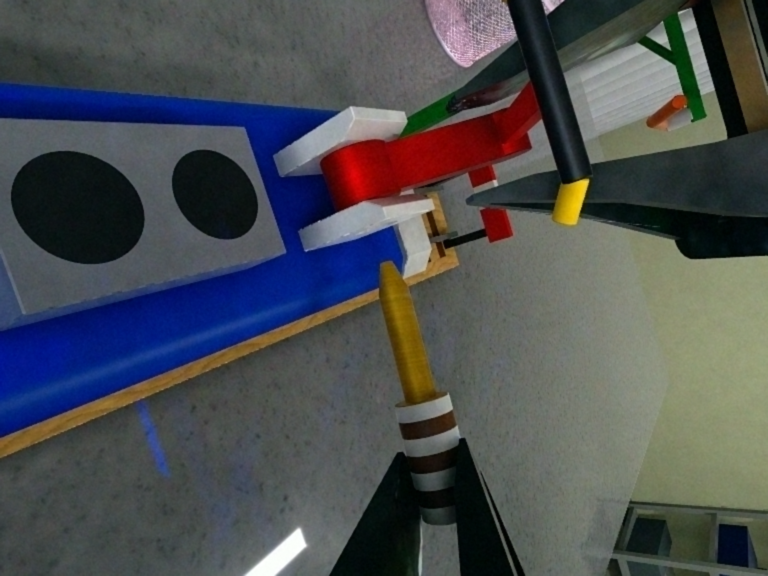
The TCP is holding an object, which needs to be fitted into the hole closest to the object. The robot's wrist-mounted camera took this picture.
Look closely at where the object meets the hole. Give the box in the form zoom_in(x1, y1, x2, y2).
zoom_in(260, 190, 480, 410)
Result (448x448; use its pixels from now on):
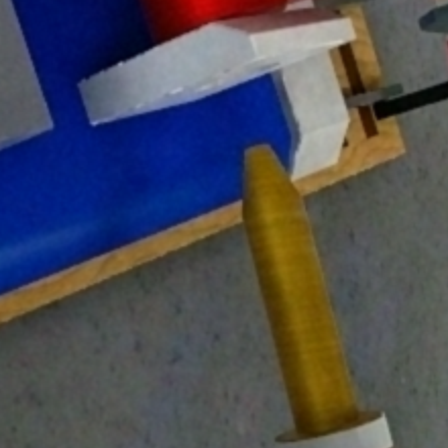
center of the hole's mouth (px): (238,75)
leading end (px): (256,147)
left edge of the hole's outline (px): (200,87)
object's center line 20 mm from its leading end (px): (296,301)
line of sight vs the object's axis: 80°
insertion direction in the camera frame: [-0.29, -0.95, -0.07]
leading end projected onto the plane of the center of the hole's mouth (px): (234,75)
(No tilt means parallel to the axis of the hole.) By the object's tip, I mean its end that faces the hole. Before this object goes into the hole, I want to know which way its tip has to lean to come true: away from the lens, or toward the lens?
Toward the lens
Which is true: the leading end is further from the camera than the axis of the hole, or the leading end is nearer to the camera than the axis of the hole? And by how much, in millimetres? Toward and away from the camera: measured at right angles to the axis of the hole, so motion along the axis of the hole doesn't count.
Unclear from this view: somewhere between 7.0 mm nearer and 11.0 mm further. A closer look or another angle would help.
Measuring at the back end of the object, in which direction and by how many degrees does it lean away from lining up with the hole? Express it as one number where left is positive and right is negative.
+2°
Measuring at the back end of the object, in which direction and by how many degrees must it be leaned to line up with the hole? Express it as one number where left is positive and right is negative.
-2°
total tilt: 11°
